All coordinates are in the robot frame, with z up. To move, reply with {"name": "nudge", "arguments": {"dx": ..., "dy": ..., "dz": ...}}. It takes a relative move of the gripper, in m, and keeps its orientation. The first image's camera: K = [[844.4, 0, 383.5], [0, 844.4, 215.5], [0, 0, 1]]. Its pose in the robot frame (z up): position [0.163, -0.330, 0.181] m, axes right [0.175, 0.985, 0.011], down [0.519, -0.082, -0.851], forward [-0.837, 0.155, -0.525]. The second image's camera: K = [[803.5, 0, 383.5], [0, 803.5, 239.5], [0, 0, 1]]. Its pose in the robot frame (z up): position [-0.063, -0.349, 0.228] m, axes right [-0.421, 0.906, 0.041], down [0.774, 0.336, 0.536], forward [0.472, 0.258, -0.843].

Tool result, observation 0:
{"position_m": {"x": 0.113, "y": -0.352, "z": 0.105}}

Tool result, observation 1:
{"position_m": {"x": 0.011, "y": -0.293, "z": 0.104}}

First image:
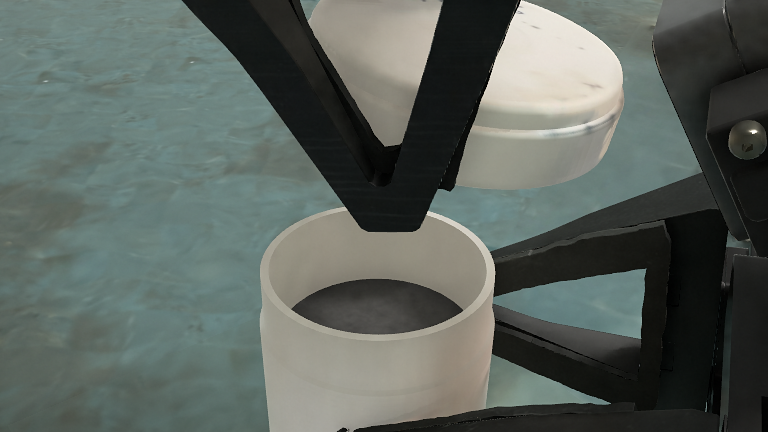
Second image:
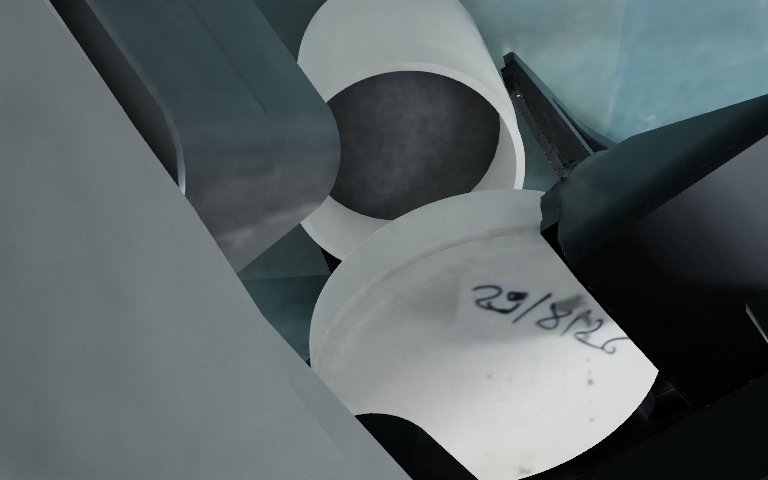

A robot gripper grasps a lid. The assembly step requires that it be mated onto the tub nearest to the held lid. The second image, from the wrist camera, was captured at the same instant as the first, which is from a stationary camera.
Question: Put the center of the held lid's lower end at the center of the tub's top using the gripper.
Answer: {"name": "nudge", "arguments": {"dx": -0.005, "dy": -0.014, "dz": -0.040}}
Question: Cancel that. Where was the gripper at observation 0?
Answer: {"x": 0.113, "y": -0.352, "z": 0.105}
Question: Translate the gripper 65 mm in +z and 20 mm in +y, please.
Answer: {"name": "nudge", "arguments": {"dx": 0.000, "dy": 0.020, "dz": 0.065}}
